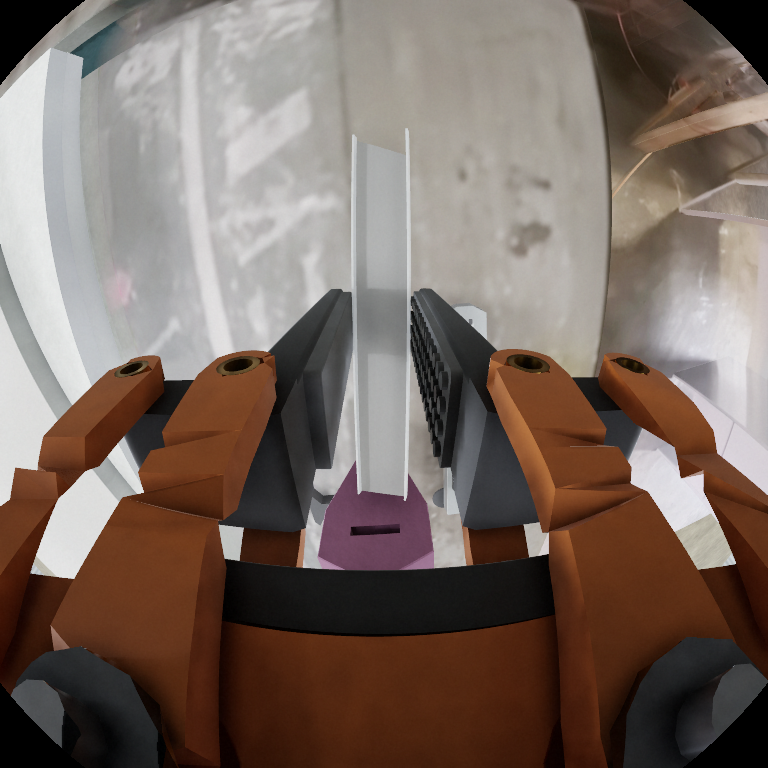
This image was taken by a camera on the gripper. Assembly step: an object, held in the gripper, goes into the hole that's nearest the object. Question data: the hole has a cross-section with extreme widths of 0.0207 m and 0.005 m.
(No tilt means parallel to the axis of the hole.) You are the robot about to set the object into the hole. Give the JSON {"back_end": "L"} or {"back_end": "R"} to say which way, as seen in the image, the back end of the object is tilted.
{"back_end": "R"}

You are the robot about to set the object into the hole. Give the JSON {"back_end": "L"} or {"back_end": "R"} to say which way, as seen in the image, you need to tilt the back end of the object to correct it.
{"back_end": "L"}

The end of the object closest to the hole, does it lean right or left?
It leans left.

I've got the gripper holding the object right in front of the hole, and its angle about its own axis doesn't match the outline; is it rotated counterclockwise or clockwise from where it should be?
It's rotated 14° clockwise from where it should be.

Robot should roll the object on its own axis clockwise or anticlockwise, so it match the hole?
anticlockwise

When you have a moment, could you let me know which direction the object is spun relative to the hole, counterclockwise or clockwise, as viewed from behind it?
Clockwise

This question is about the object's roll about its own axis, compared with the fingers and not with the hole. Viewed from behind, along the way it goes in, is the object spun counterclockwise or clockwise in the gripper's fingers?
clockwise

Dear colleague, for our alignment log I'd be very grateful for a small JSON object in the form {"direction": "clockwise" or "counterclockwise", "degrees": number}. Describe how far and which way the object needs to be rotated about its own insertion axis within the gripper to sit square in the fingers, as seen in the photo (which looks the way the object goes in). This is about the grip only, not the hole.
{"direction": "counterclockwise", "degrees": 15}

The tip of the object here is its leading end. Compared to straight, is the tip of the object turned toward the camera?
Yes

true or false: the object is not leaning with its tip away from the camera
true

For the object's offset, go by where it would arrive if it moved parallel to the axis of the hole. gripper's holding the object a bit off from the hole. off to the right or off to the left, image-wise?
to the right

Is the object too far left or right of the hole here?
right

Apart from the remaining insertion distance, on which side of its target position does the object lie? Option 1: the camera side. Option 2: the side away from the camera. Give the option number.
2
